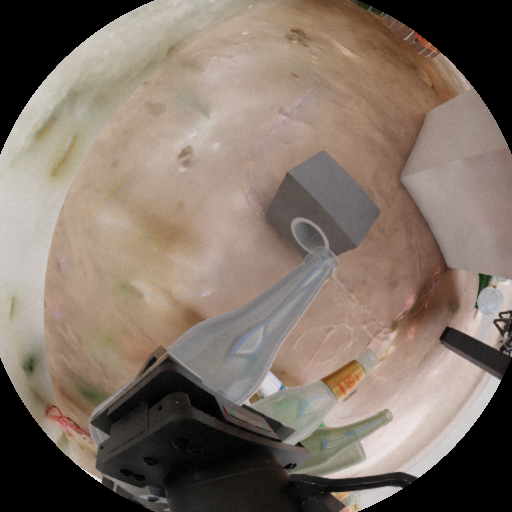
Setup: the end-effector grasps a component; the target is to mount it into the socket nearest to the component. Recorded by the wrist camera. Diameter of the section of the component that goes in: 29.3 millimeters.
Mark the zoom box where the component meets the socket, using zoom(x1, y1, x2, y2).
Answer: zoom(230, 200, 390, 360)
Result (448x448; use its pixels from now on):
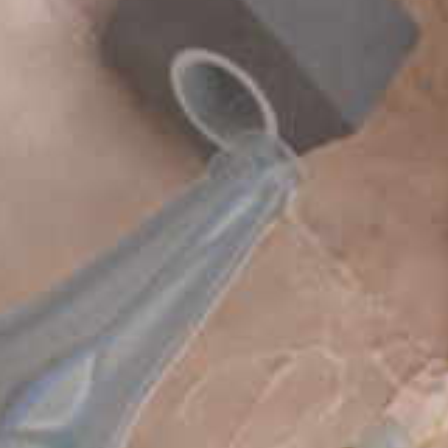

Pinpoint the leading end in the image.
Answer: (272, 159)

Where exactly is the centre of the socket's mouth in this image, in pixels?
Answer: (222, 105)

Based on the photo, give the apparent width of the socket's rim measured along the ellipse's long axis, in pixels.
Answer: 108 px

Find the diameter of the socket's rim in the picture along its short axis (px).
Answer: 58 px

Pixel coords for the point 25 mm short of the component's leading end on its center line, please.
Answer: (226, 211)

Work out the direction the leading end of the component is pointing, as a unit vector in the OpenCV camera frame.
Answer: [0.72, -0.63, 0.29]

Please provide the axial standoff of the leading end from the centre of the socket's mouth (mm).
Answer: 0.1 mm

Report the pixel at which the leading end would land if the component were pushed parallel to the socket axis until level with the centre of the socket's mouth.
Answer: (272, 159)

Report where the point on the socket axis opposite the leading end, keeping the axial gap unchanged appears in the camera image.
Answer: (221, 106)

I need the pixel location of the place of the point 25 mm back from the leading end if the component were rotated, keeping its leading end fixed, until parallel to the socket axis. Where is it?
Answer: (226, 211)

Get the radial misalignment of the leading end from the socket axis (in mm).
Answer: 24.2 mm
